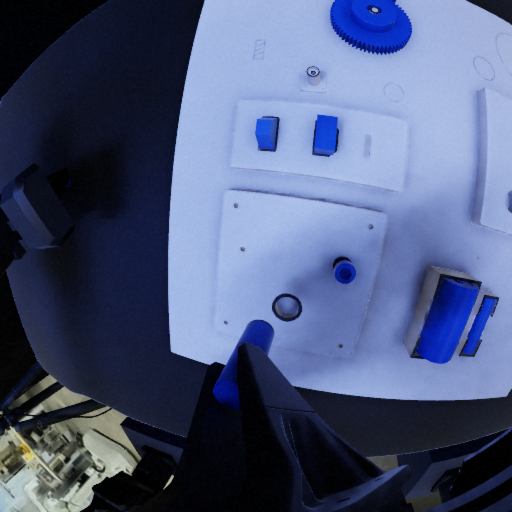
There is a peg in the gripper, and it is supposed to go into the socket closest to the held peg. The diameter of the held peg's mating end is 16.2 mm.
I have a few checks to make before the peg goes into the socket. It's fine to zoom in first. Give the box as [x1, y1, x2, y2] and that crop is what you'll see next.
[170, 220, 370, 420]
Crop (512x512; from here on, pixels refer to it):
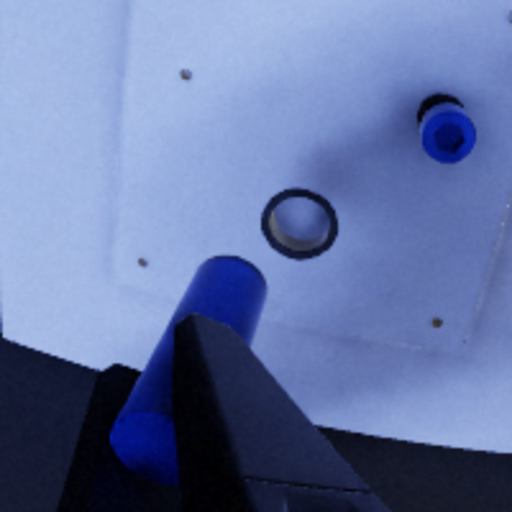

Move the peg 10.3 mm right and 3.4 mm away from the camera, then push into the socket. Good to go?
Yes. It's already straight, so go ahead.

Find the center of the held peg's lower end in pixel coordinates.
[230, 286]

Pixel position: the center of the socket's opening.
[299, 225]

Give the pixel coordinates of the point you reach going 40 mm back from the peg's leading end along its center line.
[177, 411]

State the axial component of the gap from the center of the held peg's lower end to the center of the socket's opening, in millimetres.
46.5 mm

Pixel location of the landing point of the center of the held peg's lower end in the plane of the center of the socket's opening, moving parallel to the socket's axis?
[268, 202]

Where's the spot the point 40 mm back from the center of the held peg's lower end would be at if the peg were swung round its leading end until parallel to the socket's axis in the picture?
[173, 406]
